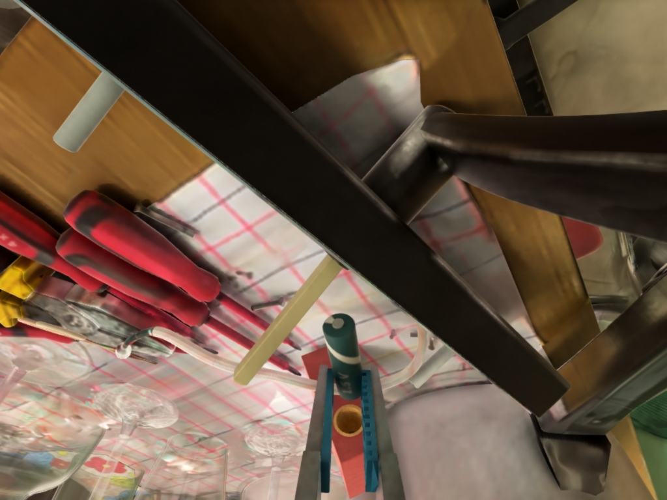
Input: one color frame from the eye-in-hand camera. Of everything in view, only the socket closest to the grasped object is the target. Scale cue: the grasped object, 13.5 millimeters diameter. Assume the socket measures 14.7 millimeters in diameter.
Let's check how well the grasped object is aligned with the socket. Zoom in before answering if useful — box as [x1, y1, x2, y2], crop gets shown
[290, 280, 450, 440]
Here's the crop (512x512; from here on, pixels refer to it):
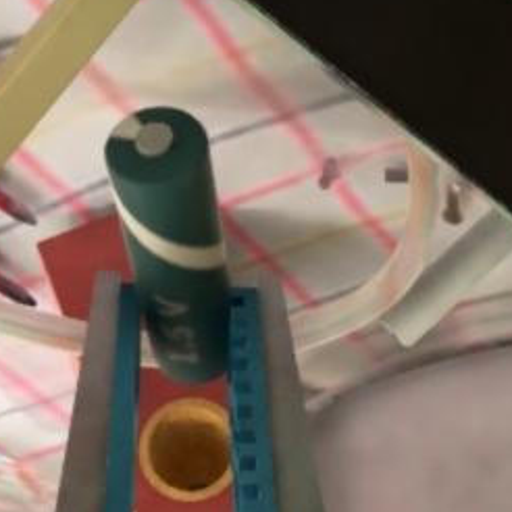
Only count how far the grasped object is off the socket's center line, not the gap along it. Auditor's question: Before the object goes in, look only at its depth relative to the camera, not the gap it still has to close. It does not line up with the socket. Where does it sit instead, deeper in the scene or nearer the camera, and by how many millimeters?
Nearer the camera, 3 mm
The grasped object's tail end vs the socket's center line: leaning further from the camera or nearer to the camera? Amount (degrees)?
1° further
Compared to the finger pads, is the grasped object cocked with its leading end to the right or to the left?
right
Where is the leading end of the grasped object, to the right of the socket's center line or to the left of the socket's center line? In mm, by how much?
4 mm right
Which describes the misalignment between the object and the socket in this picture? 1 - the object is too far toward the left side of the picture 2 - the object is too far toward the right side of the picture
2
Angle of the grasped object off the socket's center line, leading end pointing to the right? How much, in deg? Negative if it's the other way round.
1
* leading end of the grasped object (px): (196, 345)
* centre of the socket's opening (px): (190, 447)
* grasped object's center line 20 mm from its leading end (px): (180, 266)
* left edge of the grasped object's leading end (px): (152, 353)
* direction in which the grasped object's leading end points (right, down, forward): [0.14, 0.79, 0.60]
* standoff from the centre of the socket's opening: 36 mm
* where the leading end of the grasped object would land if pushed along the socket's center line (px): (215, 460)
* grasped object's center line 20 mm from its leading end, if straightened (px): (183, 267)
